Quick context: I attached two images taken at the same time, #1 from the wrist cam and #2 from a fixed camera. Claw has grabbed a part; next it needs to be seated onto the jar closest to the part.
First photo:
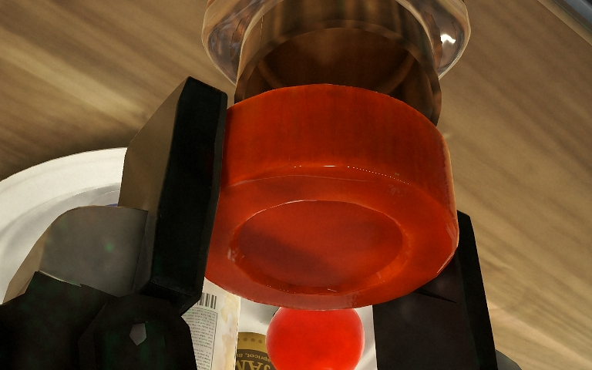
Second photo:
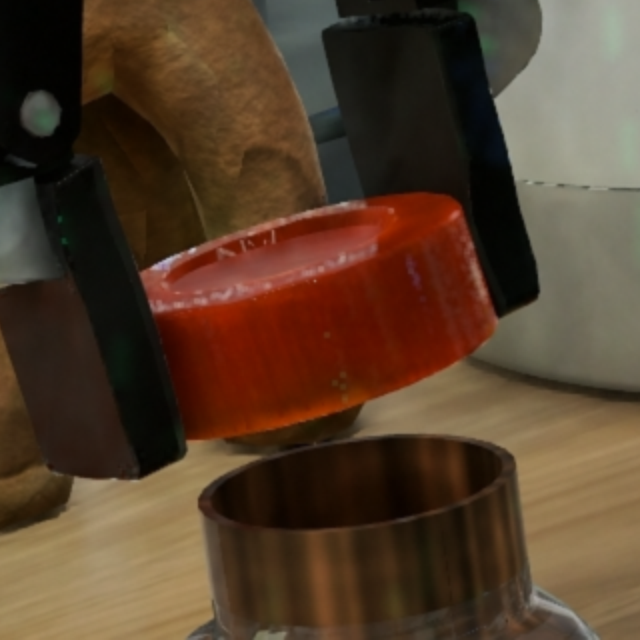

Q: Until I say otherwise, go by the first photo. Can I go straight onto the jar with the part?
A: Not yet. Swing the part's back end 9 degrees closer to the camera, pivoting on its leading end. Move the part 3 mm right and 4 mm closer to the camera. Then push it straight on.
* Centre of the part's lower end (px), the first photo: [319, 174]
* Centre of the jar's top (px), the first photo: [337, 110]
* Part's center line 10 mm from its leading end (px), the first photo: [319, 223]
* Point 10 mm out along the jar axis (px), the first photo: [338, 147]
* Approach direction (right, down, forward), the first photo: [0.02, -0.70, 0.71]
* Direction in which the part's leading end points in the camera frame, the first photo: [0.02, -0.80, 0.59]
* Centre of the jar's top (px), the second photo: [356, 482]
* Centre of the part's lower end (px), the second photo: [314, 375]
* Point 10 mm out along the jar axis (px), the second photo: [344, 399]
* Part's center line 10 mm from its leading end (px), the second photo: [290, 294]
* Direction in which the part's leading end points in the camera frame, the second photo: [0.29, 0.94, 0.15]
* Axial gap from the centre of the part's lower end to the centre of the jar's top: 12 mm
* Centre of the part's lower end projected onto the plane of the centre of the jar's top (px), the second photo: [328, 475]
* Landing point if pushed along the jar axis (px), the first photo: [319, 129]
